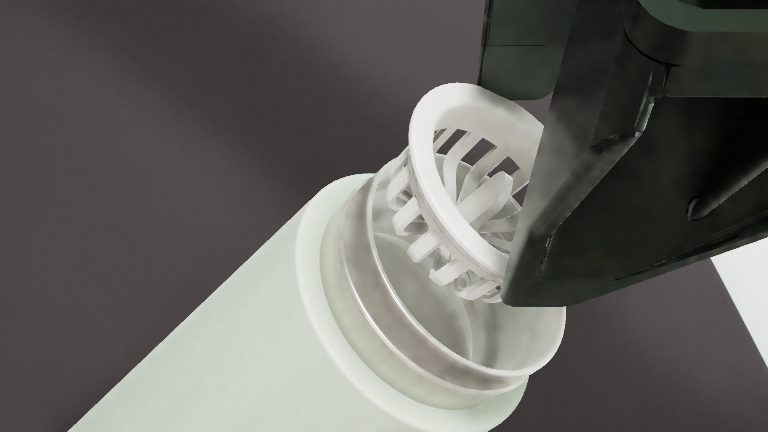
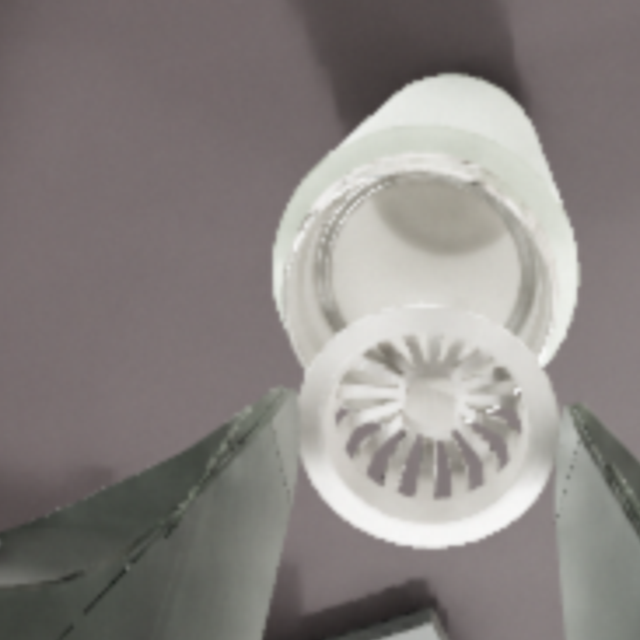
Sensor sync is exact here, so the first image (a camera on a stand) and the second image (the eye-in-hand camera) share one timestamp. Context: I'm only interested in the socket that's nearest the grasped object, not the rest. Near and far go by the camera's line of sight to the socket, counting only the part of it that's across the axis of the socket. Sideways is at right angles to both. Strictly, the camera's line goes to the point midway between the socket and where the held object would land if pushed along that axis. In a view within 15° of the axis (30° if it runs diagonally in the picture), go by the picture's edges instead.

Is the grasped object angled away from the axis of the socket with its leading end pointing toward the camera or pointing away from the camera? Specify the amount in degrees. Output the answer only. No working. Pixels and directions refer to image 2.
0°
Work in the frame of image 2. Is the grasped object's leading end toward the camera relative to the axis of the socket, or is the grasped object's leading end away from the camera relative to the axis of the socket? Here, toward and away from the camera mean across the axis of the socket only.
Away
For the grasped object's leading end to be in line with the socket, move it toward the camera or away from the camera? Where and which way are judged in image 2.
Toward
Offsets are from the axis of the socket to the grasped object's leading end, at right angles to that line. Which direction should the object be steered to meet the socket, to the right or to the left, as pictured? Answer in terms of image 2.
It should be steered to the left.
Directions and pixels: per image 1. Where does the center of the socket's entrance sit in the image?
[471, 258]
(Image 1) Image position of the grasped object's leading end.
[450, 230]
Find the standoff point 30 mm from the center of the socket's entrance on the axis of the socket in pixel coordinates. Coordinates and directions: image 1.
[576, 178]
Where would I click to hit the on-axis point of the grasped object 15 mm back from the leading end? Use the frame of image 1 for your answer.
[502, 188]
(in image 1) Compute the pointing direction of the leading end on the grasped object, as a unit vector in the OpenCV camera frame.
[-0.58, 0.50, 0.64]
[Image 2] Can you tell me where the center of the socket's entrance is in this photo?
[417, 305]
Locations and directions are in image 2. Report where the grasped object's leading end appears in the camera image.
[432, 392]
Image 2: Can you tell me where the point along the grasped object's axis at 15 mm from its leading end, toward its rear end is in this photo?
[426, 427]
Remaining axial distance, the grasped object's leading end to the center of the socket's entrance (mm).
9.3 mm
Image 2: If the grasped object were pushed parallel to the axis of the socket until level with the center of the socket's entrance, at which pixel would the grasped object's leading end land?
[434, 373]
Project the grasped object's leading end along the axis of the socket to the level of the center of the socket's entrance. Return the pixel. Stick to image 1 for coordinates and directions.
[419, 254]
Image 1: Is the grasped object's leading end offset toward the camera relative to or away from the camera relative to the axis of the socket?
Toward
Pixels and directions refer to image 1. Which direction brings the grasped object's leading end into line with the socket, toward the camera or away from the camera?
Away
